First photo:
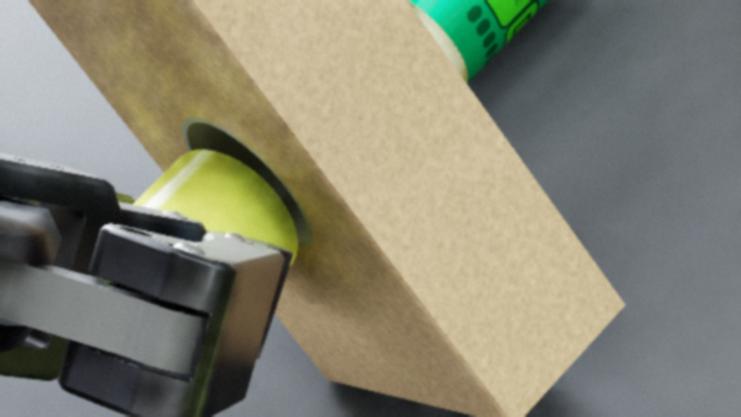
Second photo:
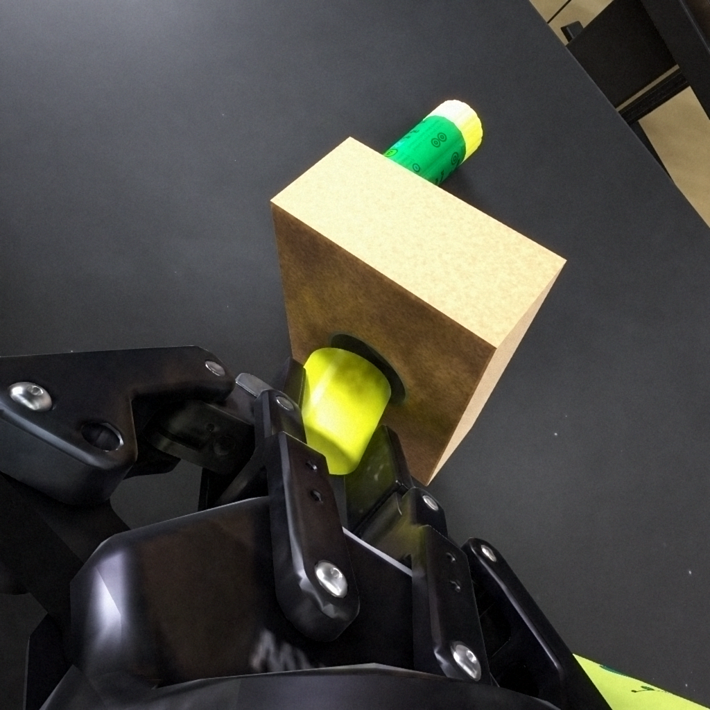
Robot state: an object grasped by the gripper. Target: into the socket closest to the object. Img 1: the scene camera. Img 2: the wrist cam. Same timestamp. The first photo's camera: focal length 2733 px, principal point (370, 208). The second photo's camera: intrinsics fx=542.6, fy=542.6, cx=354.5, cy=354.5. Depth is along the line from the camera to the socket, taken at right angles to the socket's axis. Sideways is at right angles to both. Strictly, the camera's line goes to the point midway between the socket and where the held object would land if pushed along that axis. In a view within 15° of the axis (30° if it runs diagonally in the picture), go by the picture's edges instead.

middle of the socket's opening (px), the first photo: (246, 182)
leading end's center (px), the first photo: (234, 212)
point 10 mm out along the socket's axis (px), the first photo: (212, 217)
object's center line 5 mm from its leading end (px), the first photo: (219, 227)
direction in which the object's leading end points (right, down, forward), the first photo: [0.55, -0.59, 0.59]
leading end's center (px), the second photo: (349, 378)
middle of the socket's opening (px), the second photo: (367, 370)
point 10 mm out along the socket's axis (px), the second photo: (348, 390)
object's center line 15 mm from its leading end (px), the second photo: (330, 412)
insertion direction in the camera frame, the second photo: [0.63, -0.67, 0.40]
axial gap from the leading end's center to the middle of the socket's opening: 4 mm
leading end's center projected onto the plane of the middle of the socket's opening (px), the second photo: (357, 369)
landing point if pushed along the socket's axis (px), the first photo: (249, 197)
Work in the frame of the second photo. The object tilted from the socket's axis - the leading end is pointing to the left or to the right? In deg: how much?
13° left
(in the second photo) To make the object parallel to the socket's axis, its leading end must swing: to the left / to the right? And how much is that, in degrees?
13° right
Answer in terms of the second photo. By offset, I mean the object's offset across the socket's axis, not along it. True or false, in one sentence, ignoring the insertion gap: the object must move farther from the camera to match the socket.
False, it must not move farther from the camera.
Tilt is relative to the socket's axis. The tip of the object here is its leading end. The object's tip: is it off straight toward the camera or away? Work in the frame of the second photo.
Away, by 10°.
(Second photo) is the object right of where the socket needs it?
no
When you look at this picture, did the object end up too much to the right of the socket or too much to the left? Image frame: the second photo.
left
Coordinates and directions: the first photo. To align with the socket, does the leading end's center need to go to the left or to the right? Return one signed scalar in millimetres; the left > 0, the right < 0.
2
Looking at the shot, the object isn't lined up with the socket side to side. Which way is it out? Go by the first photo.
Right
